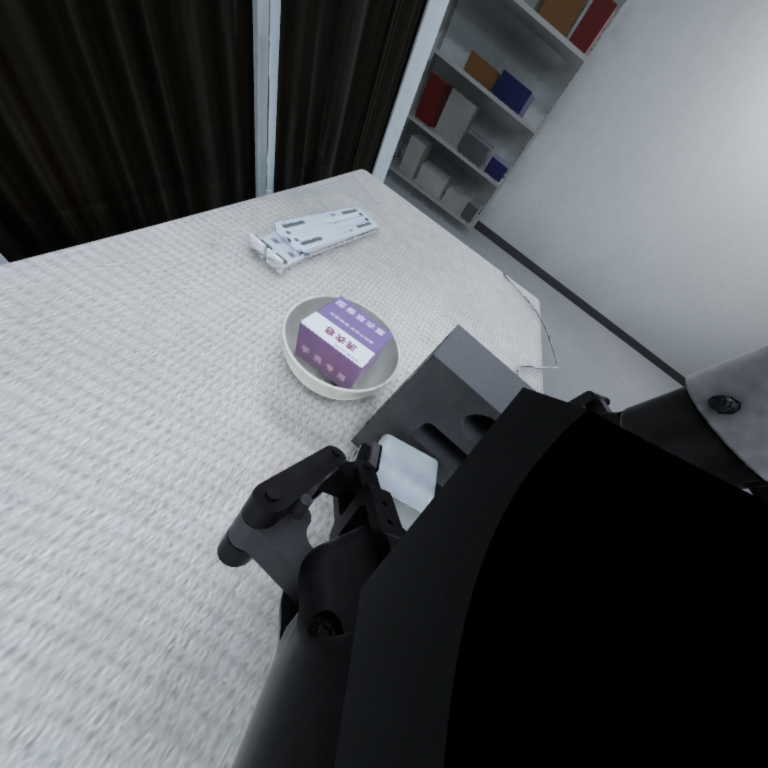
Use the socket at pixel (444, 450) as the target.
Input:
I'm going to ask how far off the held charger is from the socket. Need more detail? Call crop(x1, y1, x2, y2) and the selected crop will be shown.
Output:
crop(350, 370, 530, 550)
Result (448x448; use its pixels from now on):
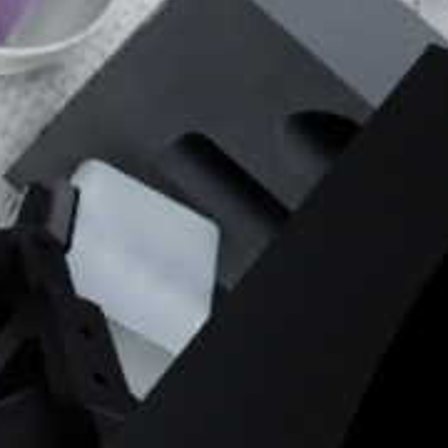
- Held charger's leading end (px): (138, 215)
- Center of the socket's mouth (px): (233, 199)
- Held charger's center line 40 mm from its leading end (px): (109, 320)
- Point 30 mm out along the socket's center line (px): (192, 281)
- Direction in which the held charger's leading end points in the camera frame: [0.27, -0.46, 0.85]
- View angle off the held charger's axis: 45°
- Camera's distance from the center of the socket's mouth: 19.6 cm
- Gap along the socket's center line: 9.4 mm
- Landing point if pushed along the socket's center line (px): (151, 194)
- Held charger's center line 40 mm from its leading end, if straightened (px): (72, 321)
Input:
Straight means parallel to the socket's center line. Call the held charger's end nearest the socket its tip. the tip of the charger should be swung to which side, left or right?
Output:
right
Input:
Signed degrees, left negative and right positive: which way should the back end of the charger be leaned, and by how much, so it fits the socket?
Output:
-13°
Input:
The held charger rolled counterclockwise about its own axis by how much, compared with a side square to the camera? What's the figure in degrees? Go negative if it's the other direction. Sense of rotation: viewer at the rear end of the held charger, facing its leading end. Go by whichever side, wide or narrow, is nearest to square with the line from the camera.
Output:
-15
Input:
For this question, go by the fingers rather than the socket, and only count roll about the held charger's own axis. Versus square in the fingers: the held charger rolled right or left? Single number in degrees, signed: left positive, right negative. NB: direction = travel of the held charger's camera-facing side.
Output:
7
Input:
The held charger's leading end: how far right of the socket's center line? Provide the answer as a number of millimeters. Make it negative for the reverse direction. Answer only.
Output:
-22.6
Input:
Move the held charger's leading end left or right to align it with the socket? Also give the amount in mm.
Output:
Right, 22.6 mm
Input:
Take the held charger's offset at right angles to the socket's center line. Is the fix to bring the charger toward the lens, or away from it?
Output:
Toward the lens, 21.7 mm.
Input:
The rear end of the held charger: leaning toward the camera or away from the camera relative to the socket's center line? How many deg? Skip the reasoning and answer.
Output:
Toward, 15°
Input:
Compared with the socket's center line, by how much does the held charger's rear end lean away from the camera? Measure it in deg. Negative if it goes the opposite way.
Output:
-15
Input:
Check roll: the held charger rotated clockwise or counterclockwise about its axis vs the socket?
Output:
Counterclockwise
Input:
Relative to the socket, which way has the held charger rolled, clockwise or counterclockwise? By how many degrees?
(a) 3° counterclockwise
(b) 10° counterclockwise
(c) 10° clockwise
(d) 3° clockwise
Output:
b
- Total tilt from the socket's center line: 20°
